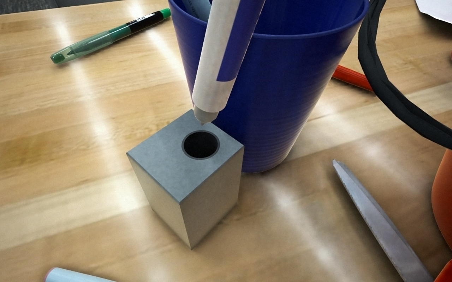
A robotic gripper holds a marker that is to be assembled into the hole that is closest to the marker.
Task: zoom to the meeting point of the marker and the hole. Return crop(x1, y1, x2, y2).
crop(90, 0, 270, 180)
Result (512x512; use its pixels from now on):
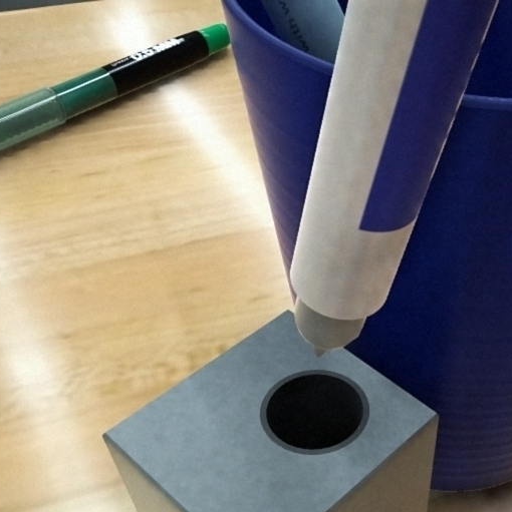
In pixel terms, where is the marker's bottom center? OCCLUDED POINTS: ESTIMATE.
(318, 354)
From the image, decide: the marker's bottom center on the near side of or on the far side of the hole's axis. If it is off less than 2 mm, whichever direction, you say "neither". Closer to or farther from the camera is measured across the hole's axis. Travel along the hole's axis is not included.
neither
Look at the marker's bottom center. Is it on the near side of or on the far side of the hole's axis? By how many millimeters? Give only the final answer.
far side, 0.4 mm
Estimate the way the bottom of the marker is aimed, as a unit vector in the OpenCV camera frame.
[-0.25, 0.53, 0.81]
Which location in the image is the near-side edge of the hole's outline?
(317, 449)
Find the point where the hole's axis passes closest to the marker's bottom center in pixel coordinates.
(310, 357)
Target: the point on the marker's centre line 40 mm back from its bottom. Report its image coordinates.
(395, 92)
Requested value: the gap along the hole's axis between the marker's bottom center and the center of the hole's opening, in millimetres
11.2 mm
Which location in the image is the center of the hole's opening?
(314, 410)
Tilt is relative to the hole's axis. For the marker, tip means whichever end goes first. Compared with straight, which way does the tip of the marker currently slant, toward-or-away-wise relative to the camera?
Away from the camera
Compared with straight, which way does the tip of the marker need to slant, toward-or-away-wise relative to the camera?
Toward the camera
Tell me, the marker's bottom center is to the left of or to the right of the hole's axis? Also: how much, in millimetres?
right, 1.0 mm
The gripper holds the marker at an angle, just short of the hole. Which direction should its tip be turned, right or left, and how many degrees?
Right, 12.1 degrees
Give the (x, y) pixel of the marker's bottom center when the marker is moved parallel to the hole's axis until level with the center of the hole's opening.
(321, 407)
